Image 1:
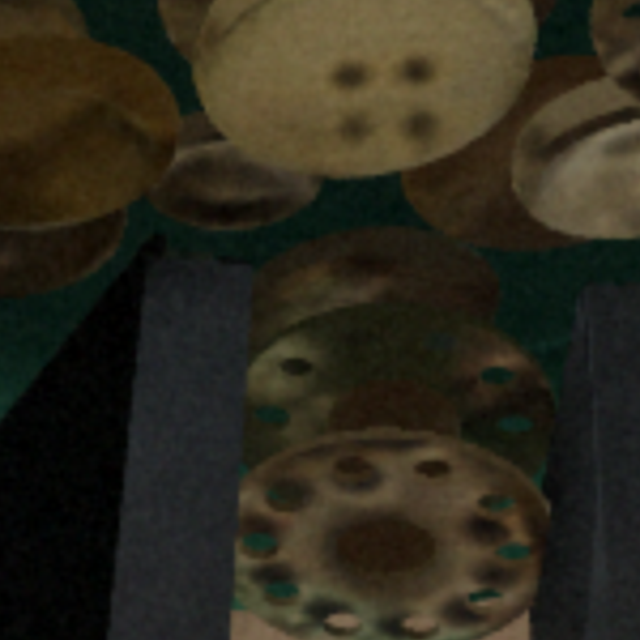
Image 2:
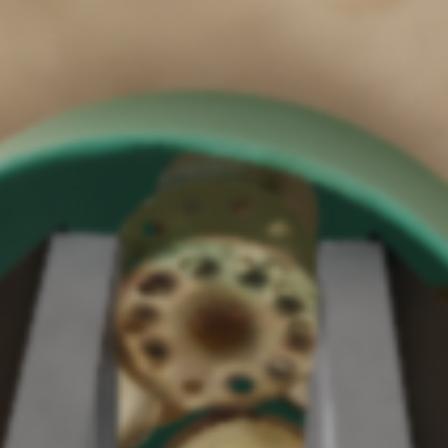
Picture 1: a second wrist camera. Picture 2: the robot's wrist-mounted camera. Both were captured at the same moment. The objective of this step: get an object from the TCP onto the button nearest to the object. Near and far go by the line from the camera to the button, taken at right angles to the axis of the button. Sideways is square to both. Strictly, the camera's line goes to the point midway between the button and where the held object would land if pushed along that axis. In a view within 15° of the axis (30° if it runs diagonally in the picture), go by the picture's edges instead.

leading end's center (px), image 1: (393, 414)
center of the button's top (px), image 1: (369, 325)
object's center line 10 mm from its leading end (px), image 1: (393, 535)
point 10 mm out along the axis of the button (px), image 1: (389, 459)
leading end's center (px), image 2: (216, 263)
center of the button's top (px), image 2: (233, 219)
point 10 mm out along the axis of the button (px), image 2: (217, 254)
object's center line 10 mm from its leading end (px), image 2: (213, 324)
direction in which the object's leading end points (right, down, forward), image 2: [-0.08, -0.44, 0.89]
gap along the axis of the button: 7.9 mm
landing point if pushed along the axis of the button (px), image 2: (229, 235)
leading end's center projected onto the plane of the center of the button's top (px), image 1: (378, 310)

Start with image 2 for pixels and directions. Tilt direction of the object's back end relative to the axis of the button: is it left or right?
right

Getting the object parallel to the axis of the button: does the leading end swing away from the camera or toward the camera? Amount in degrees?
9 degrees away

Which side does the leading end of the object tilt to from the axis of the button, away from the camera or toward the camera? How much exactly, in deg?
9 degrees toward

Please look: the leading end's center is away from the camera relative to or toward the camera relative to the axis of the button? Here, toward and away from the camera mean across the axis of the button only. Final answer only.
away

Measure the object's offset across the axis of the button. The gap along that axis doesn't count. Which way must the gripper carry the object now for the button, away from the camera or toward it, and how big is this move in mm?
Toward the camera, 1.9 mm.

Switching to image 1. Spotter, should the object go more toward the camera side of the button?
No

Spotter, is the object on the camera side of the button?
Yes
